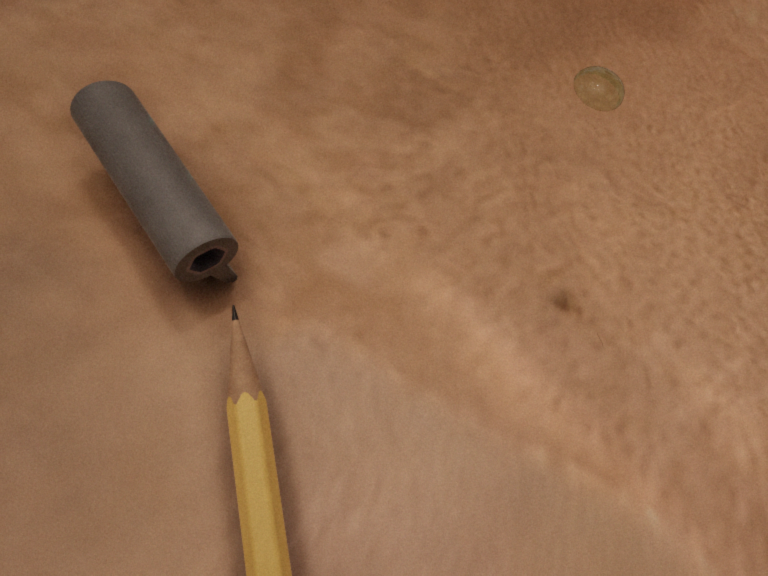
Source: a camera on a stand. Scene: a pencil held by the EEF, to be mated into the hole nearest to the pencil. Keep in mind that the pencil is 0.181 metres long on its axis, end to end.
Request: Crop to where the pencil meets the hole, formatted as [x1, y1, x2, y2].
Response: [80, 220, 400, 540]
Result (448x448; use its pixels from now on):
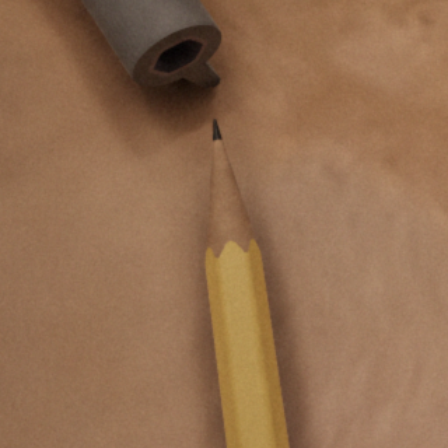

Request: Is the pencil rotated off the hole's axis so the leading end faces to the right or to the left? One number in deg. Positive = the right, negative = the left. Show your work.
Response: Leading end at (214, 118)
30 mm back along its center line: (242, 327)
If it were straight, that would be at (327, 288)
The difference has a component of 92.6 px to the left
At about 7.74 px/mm, that's 92.6 / 7.74 = 12.0 mm
Its tail end leans asin(12.0 / 30) = 24° that way, so its leading end points to the right
So: +24

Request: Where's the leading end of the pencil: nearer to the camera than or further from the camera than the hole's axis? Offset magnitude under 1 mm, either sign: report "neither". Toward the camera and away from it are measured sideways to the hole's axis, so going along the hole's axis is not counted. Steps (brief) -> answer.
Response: Leading end at (214, 118), hole at (178, 56)
Gap along the axis ≈ 13.9 mm
Pushed straight in, it lands at (167, 47)
Its miss has a component of 13.3 px nearer to the camera
Scale that way ≈ 3.02 px/mm
Offset = 13.3 / 3.02 = 4.4 mm
So: nearer

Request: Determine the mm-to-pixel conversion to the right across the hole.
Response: 6.5

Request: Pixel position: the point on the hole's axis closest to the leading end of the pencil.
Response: (224, 124)
